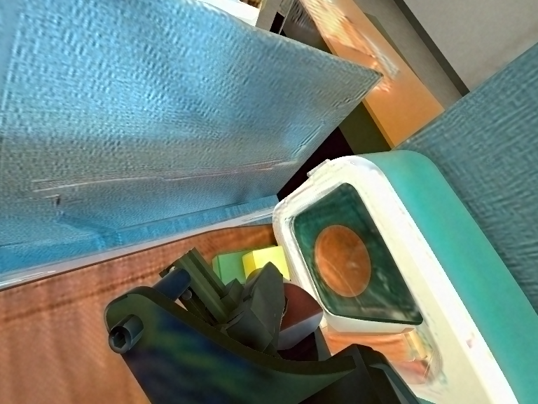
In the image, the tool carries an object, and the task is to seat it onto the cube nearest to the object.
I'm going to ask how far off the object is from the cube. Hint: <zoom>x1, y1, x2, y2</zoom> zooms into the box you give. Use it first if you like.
<zoom>170, 180, 370, 380</zoom>
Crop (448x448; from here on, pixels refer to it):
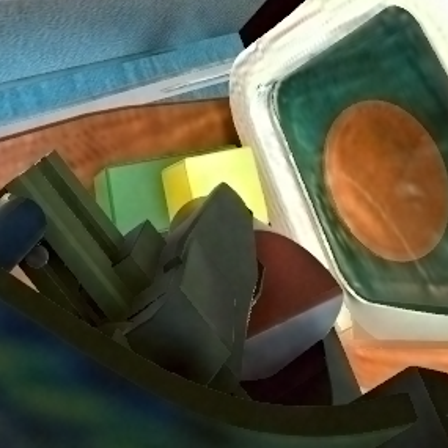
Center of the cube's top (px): (228, 191)
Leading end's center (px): (207, 236)
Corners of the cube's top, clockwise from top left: (183, 158), (252, 144), (271, 223), (201, 244)
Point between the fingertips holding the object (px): (245, 285)
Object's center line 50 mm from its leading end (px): (242, 278)
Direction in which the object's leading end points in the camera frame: [-0.20, 0.19, 0.96]
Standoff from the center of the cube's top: 5 mm
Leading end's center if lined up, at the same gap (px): (233, 189)
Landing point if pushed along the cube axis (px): (202, 236)
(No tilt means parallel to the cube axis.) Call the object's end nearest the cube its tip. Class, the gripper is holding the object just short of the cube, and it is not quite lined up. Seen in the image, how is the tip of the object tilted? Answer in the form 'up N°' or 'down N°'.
up 10°
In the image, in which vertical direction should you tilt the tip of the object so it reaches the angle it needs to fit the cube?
Down
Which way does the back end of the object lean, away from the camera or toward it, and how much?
Toward the camera, 14 degrees.
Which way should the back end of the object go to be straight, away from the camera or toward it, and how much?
Away from the camera, 14 degrees.
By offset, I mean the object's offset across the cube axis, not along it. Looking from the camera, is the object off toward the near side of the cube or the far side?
Near side
